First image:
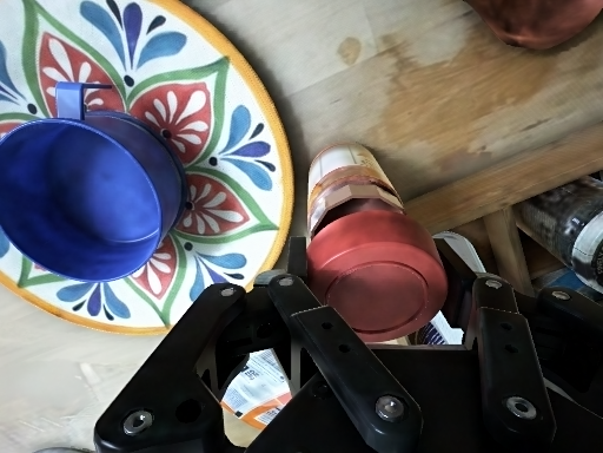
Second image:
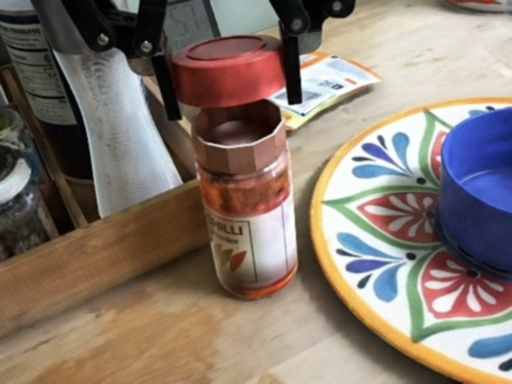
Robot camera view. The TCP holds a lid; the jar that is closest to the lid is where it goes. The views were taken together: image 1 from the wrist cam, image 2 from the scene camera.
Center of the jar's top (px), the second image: (237, 119)
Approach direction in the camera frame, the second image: [0.11, 0.76, 0.65]
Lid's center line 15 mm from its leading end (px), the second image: (227, 58)
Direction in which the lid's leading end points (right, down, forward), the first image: [0.00, -0.59, 0.81]
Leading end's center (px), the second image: (231, 87)
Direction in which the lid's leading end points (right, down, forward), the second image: [0.13, 0.87, 0.47]
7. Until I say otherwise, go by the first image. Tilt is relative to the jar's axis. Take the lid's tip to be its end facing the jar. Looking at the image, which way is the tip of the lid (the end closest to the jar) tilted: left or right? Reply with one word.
right
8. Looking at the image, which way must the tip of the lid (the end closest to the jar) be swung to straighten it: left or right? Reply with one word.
left
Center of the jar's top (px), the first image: (362, 244)
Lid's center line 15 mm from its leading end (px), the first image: (374, 290)
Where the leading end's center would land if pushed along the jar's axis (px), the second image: (236, 118)
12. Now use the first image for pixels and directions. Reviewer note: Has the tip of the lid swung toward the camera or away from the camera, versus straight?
The tip has swung 12° toward the camera.
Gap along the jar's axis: 18.8 mm
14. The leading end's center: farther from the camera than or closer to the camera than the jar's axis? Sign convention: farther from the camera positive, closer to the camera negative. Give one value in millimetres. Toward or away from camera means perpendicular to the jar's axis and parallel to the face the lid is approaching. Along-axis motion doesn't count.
0.8
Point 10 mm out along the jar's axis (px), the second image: (234, 103)
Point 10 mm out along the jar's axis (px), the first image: (365, 254)
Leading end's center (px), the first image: (368, 265)
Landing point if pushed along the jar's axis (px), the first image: (362, 245)
